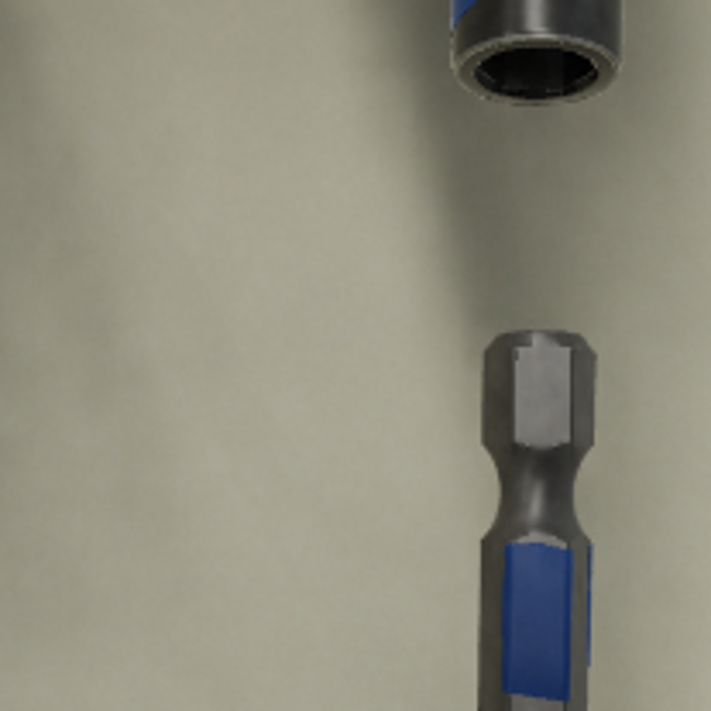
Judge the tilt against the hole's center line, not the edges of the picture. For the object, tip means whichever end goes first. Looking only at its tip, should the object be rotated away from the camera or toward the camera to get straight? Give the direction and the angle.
Away from the camera, 8°
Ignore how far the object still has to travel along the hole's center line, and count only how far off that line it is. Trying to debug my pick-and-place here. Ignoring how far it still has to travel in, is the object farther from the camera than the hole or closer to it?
Farther
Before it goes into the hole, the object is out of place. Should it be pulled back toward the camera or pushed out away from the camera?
Pulled back
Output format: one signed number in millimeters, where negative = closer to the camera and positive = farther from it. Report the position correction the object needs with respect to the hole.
-2.8
